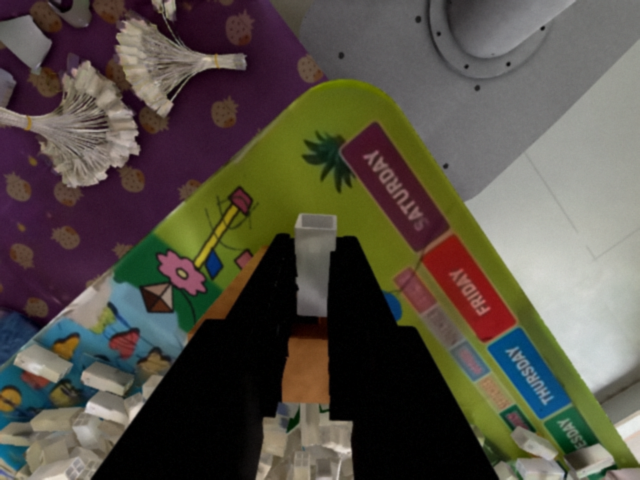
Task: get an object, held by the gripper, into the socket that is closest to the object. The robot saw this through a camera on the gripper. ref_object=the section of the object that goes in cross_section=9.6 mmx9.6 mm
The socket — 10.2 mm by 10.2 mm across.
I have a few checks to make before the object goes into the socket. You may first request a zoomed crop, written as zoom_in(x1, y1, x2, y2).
zoom_in(250, 190, 400, 340)
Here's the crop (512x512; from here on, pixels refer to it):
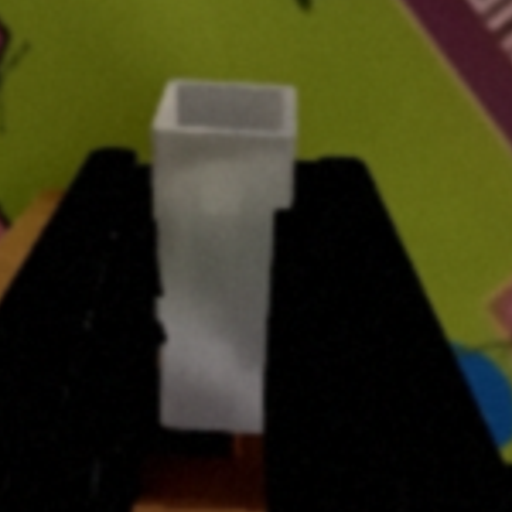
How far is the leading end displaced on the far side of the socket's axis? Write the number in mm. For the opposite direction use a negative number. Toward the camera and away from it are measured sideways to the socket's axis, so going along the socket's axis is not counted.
0
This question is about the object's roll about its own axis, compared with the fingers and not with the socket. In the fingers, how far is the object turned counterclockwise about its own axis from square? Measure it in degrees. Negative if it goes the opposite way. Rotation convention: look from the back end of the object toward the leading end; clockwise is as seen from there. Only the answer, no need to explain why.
-2
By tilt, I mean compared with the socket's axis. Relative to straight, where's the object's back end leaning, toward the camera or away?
It's leaning toward the camera.
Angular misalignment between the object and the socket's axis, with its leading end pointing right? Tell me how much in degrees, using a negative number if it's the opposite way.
+1
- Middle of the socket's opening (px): (178, 421)
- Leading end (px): (218, 393)
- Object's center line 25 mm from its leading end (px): (227, 119)
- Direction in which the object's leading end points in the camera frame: [-0.04, 0.90, 0.44]
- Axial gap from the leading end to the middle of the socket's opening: 3 mm
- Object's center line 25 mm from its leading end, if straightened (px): (235, 98)
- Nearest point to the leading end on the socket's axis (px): (180, 389)
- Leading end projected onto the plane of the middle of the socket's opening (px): (216, 425)
